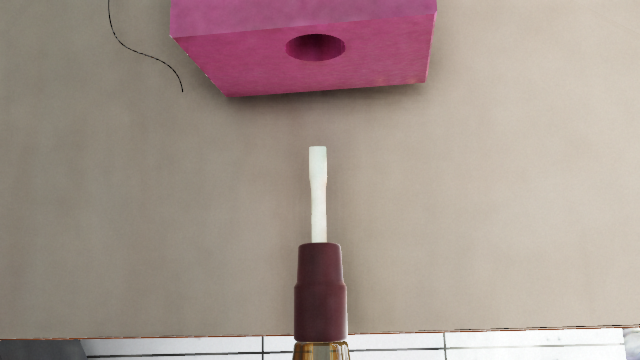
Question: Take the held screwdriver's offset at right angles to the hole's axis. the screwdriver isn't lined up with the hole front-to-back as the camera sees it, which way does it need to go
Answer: back, away from the camera
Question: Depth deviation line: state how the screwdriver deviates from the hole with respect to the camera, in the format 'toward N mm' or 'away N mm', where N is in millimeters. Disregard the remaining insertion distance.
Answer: toward 2.3 mm
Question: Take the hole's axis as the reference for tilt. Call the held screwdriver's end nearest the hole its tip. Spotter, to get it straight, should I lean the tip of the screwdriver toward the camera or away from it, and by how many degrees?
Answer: Toward the camera, 2°
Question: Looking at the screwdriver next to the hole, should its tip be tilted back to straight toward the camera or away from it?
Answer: Its tip should be tilted back toward the camera.
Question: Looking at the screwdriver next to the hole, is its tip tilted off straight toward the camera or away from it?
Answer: Its tip is tilted off away from the camera.
